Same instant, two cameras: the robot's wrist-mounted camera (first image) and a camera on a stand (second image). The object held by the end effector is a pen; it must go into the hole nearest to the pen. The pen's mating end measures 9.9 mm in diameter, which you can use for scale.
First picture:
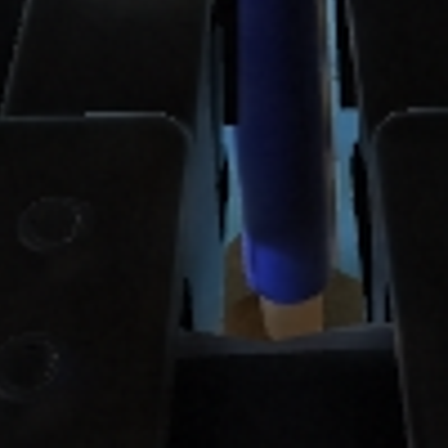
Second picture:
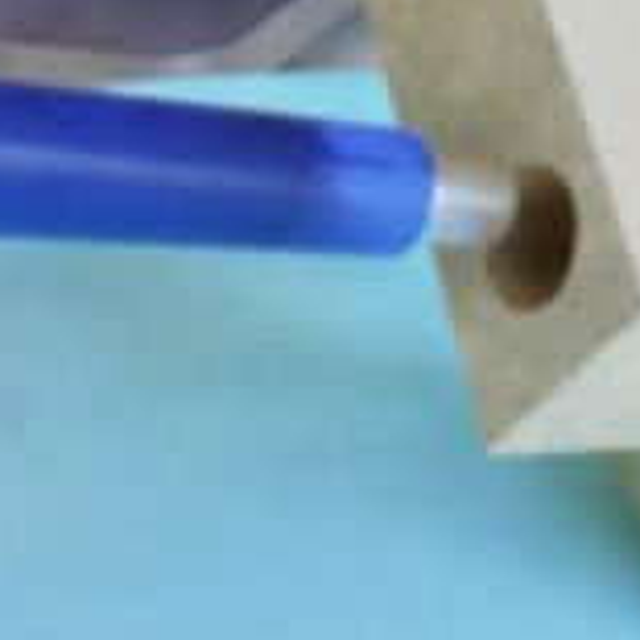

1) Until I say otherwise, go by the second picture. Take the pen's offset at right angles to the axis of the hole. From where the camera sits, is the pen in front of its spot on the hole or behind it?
behind
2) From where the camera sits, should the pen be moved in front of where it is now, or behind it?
in front
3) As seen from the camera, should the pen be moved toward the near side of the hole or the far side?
near
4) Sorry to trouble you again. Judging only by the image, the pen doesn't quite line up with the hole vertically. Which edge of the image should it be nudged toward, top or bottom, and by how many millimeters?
Bottom, 2.5 mm
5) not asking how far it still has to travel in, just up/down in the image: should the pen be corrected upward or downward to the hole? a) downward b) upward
a
